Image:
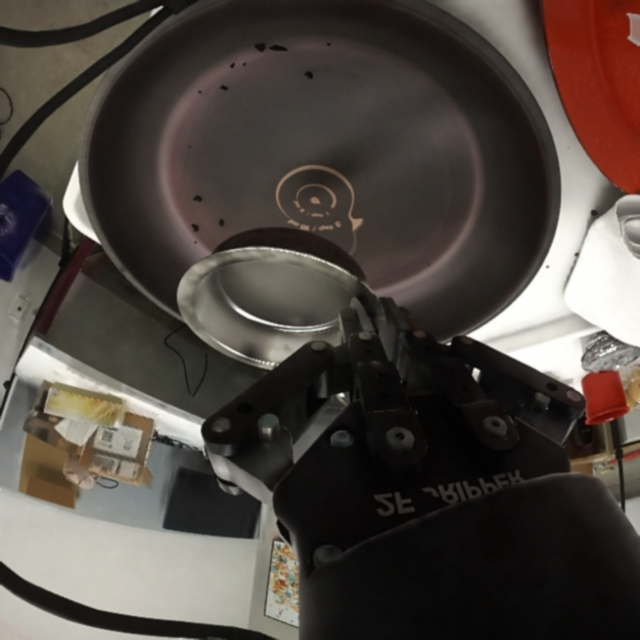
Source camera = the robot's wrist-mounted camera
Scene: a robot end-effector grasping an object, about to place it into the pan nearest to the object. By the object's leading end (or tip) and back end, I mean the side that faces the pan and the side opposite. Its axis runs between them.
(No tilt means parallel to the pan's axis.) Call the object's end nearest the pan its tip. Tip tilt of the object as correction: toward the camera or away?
As correction, the tip should be tilted 3.1° toward the camera.
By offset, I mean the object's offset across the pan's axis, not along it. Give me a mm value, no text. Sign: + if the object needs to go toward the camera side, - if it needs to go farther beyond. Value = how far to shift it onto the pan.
-13.7
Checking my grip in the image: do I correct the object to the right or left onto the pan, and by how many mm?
Right, 6.9 mm
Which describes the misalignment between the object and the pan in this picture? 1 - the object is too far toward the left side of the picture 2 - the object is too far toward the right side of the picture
1
